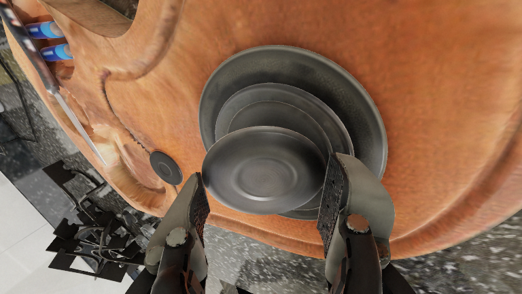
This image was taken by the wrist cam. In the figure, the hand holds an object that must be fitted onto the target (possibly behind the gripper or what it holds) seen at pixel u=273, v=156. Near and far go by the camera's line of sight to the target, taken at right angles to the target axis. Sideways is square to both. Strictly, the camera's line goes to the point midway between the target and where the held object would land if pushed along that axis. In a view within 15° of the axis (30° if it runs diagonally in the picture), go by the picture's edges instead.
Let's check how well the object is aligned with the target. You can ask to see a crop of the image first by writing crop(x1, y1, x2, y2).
crop(150, 0, 380, 230)
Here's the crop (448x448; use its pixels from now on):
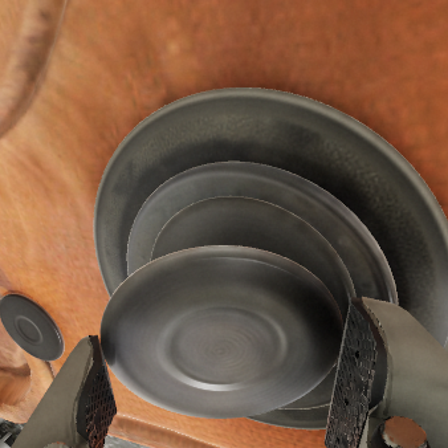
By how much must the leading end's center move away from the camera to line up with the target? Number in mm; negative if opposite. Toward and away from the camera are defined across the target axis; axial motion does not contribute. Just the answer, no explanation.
-3.8
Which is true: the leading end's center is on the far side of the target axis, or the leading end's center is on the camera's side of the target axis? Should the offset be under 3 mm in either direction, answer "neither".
far side
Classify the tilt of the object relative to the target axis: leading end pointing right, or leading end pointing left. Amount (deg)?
left, 25.0 degrees
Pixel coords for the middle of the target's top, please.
(241, 305)
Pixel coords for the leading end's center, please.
(221, 343)
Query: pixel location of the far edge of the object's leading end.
(181, 408)
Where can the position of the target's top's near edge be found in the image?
(297, 222)
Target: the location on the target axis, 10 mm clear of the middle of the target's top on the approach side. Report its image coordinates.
(229, 321)
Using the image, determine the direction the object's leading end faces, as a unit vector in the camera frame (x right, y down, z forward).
[0.00, -0.63, 0.78]
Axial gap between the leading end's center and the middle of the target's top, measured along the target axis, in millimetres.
16.4 mm
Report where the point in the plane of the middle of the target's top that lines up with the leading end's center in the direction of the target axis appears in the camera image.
(240, 315)
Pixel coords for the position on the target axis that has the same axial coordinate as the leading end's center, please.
(221, 333)
